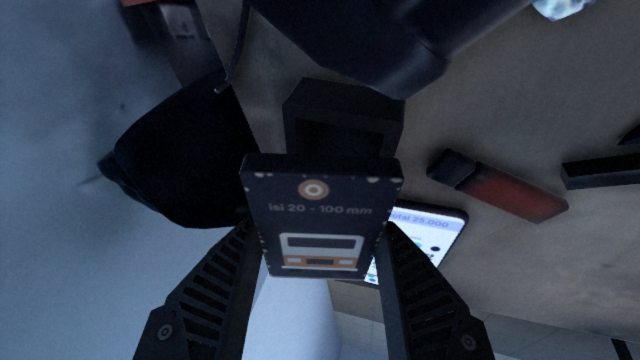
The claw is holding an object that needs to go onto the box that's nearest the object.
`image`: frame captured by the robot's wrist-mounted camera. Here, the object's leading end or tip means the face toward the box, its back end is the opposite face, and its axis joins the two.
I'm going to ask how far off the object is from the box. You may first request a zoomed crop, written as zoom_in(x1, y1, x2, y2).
zoom_in(150, 10, 450, 310)
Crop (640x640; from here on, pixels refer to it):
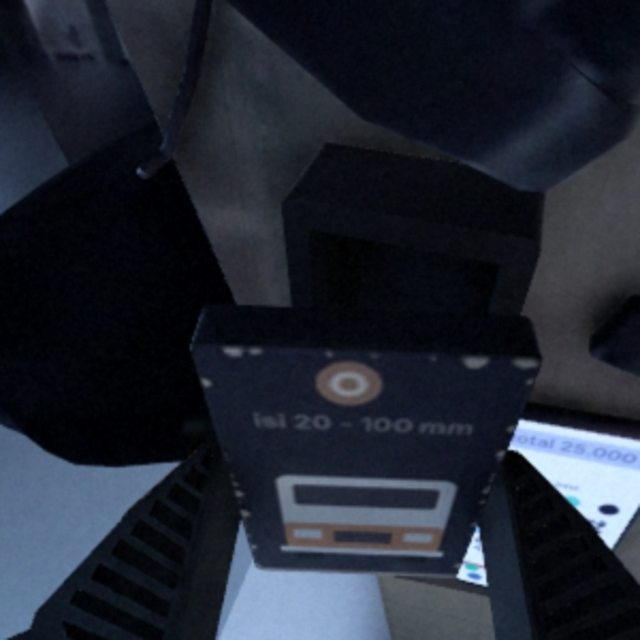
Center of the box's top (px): [393, 362]
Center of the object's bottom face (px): [361, 458]
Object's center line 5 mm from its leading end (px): [360, 476]
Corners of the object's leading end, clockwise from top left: [198, 303], [537, 316], [455, 547], [260, 540]
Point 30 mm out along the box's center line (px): [365, 447]
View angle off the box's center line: 48.4°
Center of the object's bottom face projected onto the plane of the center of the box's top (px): [394, 356]
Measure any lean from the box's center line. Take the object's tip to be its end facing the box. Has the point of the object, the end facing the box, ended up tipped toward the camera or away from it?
Away from it
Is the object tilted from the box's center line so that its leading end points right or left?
Left
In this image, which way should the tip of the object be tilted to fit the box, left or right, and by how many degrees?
Right, 13.7 degrees
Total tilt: 14.0°
